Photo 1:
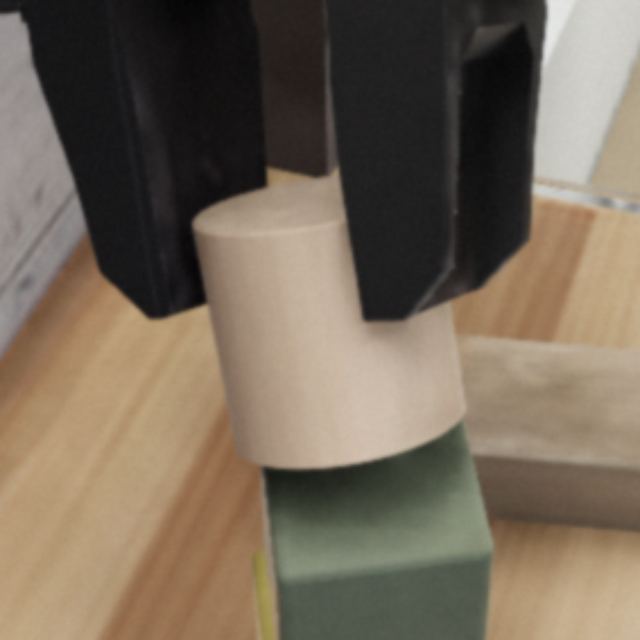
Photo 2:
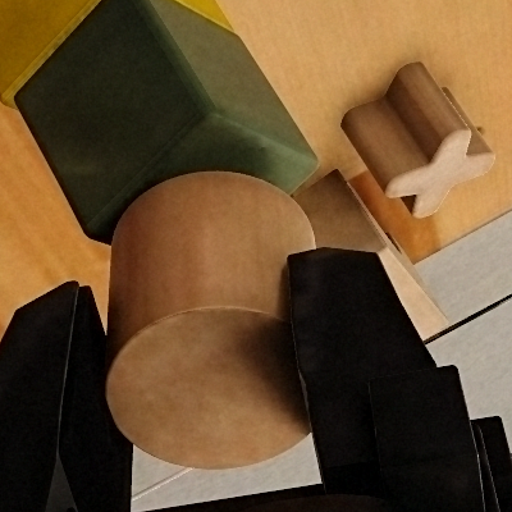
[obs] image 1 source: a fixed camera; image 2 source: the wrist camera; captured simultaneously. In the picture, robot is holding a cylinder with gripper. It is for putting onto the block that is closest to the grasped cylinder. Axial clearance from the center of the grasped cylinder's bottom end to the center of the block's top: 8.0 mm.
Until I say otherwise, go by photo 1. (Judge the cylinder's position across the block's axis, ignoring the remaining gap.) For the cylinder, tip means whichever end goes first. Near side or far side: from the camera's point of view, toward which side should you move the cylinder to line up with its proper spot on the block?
Near side

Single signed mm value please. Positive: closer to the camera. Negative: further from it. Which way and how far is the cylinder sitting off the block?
-1.5

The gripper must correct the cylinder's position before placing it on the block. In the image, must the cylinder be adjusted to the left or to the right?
To the right

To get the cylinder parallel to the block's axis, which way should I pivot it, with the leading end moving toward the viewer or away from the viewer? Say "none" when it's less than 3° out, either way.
Away

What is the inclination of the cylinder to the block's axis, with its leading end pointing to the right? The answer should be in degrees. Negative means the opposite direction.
9

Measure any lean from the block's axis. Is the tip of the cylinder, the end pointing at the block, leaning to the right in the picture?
Yes
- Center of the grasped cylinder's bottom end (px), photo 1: (350, 424)
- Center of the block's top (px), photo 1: (372, 476)
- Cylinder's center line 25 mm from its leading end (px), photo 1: (315, 228)
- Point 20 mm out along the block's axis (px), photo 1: (372, 363)
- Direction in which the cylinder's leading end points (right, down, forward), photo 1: [0.14, 0.96, 0.26]
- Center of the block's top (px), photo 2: (208, 202)
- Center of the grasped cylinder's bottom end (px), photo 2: (213, 252)
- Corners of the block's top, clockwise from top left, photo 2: (82, 241), (213, 112), (327, 166), (204, 279)
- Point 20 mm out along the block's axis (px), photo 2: (270, 310)
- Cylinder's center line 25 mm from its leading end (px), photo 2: (217, 375)
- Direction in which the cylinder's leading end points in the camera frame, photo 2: [-0.06, -0.66, 0.75]
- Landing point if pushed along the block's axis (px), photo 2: (189, 210)
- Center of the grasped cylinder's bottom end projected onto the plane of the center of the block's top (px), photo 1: (351, 468)

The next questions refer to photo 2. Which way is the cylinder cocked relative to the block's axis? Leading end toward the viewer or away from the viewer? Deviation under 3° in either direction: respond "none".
Away

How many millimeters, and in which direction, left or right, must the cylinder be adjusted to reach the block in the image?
2.9 mm, right

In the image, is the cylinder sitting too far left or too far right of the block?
Left

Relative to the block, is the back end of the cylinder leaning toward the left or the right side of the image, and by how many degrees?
Toward the left side, 17 degrees

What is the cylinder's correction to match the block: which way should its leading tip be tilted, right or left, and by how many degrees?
Left, 17 degrees
